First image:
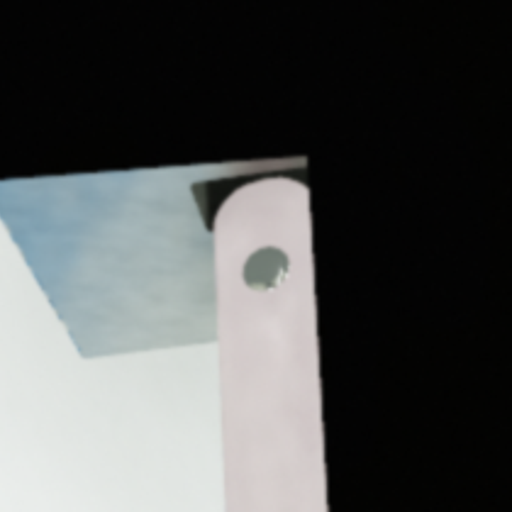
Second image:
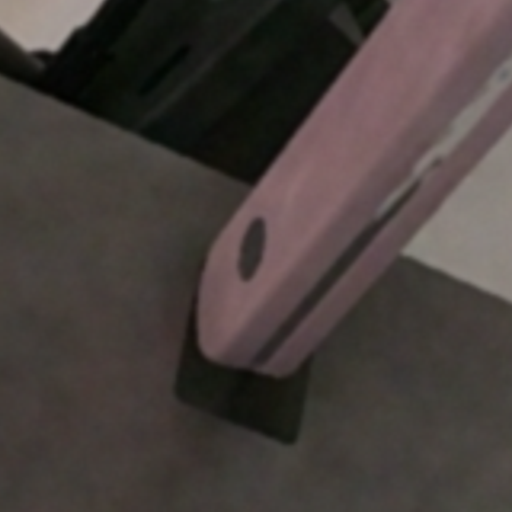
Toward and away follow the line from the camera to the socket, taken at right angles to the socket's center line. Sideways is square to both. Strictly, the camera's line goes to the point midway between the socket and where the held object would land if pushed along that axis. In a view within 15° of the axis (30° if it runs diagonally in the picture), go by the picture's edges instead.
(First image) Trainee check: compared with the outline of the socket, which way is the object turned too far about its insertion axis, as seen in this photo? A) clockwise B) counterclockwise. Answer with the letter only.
B

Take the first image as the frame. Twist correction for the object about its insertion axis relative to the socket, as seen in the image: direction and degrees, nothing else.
clockwise 12°

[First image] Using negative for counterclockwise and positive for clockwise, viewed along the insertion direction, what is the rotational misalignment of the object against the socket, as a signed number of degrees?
-12°

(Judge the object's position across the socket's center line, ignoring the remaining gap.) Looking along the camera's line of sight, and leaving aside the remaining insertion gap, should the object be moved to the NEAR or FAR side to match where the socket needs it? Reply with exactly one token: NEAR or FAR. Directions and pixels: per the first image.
FAR
